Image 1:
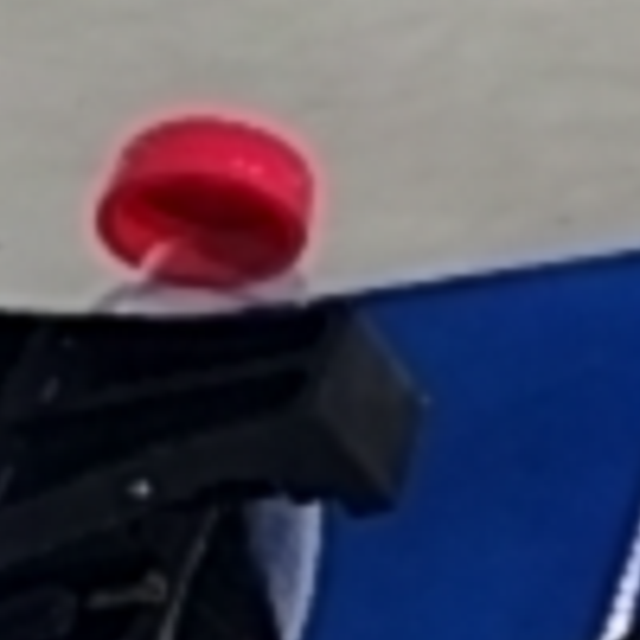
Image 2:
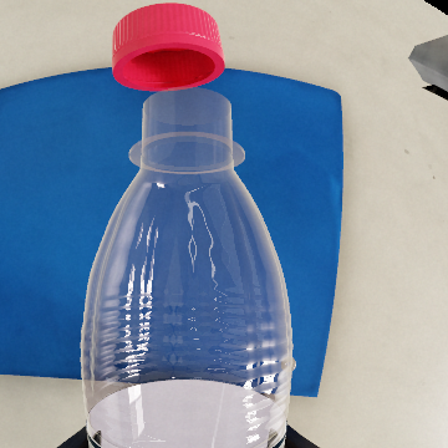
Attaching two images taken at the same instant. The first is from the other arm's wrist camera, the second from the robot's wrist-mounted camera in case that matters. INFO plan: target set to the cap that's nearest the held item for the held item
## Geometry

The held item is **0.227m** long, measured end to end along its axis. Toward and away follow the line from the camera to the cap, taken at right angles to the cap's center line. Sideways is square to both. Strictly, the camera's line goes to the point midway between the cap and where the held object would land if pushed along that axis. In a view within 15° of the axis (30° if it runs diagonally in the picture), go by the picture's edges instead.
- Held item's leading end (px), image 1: (227, 285)
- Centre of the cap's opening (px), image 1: (203, 231)
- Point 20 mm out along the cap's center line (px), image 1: (182, 305)
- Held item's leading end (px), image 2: (187, 107)
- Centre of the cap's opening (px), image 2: (168, 69)
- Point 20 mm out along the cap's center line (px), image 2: (173, 125)
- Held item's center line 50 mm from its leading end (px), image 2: (186, 266)
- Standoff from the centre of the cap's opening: 0.0129 m
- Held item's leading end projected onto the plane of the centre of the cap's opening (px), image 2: (184, 73)
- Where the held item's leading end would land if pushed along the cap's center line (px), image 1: (239, 238)
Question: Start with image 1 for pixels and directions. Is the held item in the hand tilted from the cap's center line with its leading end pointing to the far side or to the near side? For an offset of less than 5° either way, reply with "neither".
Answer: neither
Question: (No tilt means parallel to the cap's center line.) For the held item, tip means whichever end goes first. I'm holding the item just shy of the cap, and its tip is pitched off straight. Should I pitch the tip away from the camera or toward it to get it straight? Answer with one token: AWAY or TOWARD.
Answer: TOWARD
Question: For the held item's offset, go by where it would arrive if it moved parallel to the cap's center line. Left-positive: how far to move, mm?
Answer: 5.5 mm
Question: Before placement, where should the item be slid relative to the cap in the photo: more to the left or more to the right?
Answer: It should be slid more to the left.
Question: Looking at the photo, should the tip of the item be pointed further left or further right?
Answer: It should be pointed further left.
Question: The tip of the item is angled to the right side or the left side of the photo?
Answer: It is angled to the right side.
